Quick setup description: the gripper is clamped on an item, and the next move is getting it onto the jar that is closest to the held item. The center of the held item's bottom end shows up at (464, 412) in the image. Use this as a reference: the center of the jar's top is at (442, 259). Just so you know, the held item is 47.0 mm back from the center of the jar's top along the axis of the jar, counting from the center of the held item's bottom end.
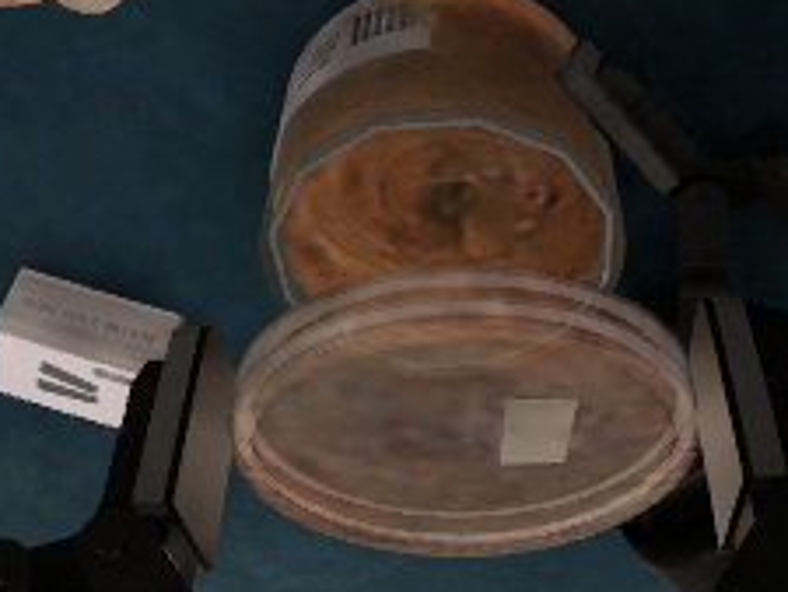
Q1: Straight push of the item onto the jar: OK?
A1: Not yet. Swing the item's back end 5 deg nearer to the camera, pivoting on its leading end. Move the item 4 mm to the left and 5 mm further from the camera. Then slide it straight on.
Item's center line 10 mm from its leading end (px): (464, 458)
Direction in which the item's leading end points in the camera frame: [0.01, -0.70, 0.71]
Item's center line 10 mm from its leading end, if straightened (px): (465, 456)
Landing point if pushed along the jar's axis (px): (459, 242)
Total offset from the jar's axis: 6 mm
